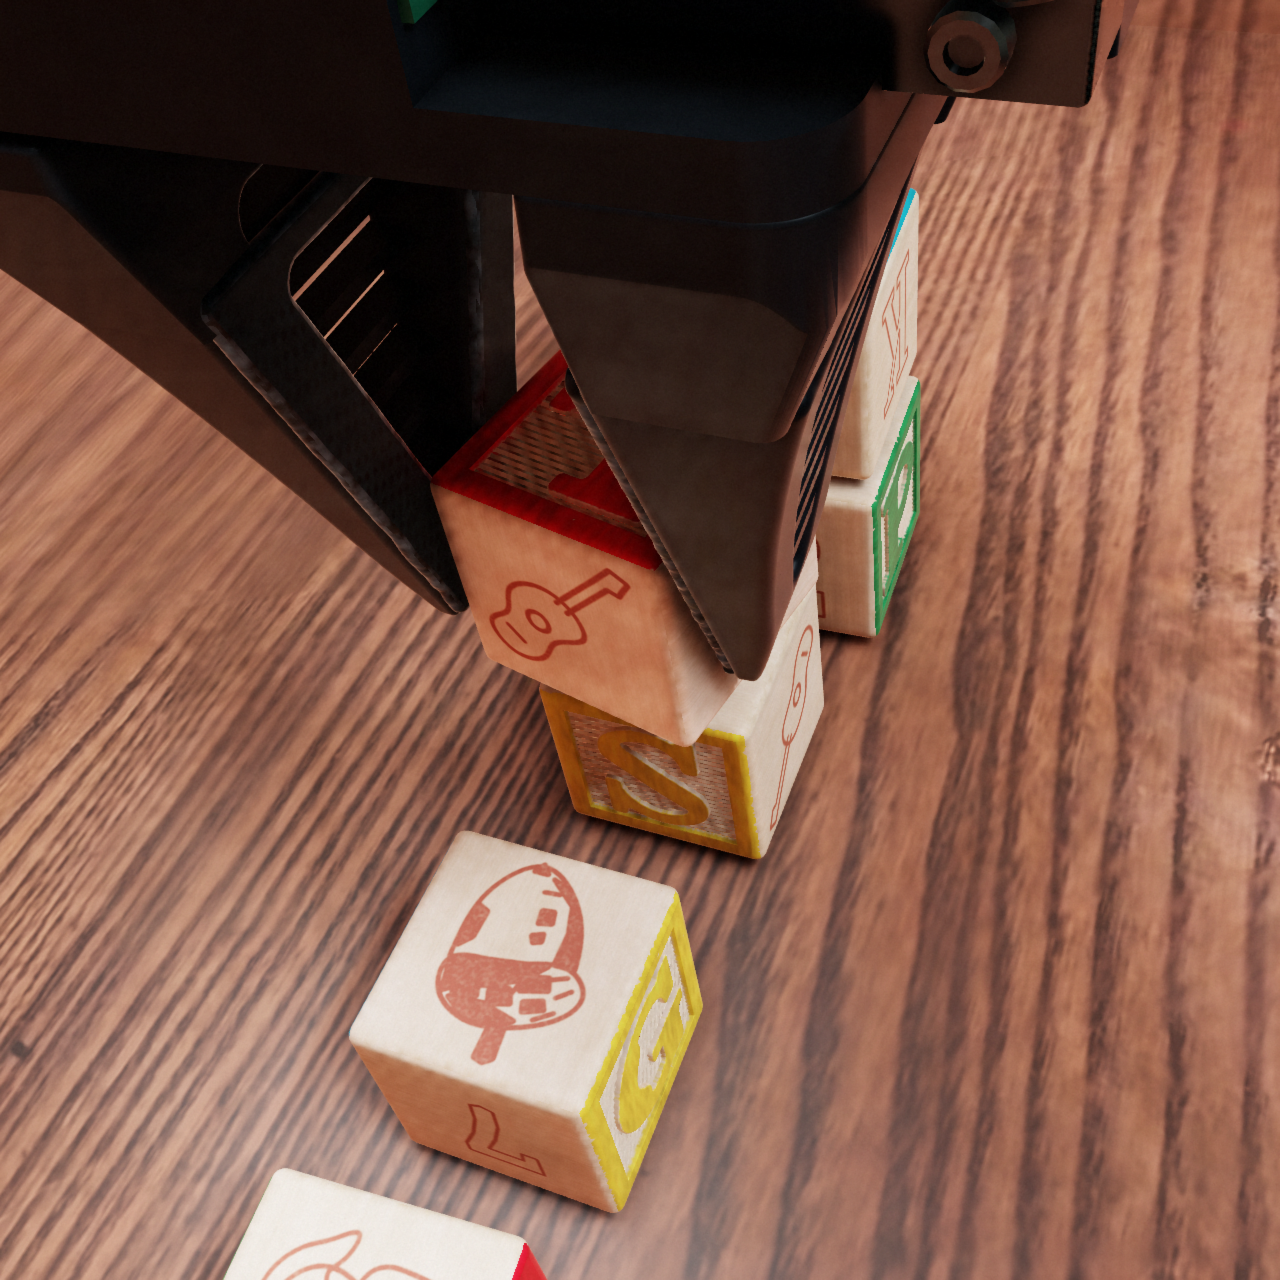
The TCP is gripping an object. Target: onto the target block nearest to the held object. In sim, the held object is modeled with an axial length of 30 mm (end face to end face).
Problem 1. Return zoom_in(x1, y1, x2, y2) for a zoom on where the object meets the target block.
zoom_in(260, 460, 960, 1160)
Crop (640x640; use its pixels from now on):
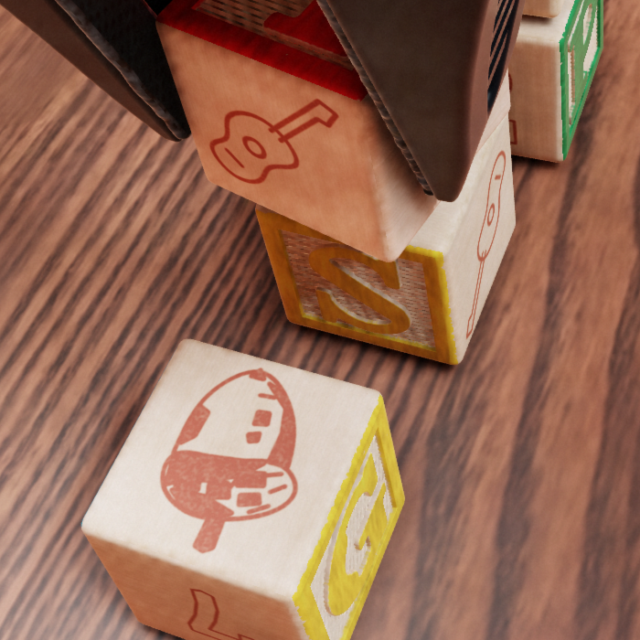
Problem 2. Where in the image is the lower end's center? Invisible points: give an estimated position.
(359, 146)
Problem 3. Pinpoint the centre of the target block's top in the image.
(382, 153)
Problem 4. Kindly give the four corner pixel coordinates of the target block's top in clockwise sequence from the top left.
(327, 65), (510, 100), (444, 254), (249, 208)
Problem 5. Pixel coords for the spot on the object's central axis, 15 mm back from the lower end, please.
(343, 66)
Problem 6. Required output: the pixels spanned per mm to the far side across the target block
5.0
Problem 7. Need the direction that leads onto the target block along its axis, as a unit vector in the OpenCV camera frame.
[0.14, 0.65, 0.75]
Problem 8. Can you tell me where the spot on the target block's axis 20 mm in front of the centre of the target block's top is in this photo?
(365, 57)
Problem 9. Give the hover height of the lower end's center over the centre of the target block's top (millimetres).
17.0 mm
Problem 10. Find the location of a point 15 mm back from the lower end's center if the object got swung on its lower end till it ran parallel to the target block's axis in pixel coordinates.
(344, 65)
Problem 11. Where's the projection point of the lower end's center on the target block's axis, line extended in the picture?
(367, 72)
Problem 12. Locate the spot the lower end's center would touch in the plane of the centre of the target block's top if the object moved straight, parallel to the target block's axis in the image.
(375, 226)
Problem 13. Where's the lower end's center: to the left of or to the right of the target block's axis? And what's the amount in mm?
Left, 2.9 mm
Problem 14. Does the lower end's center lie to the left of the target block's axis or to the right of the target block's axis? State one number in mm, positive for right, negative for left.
-2.9
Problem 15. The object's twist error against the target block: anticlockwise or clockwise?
The twist error is clockwise.
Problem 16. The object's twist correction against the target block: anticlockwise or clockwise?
The twist correction is anticlockwise.
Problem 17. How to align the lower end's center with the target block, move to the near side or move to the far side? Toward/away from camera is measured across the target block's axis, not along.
Far side
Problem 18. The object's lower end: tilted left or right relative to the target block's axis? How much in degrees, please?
Right, 0.2°
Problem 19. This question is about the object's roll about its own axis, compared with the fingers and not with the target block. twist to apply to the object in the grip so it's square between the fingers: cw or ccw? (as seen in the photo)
ccw
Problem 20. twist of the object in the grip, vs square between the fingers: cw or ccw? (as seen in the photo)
cw
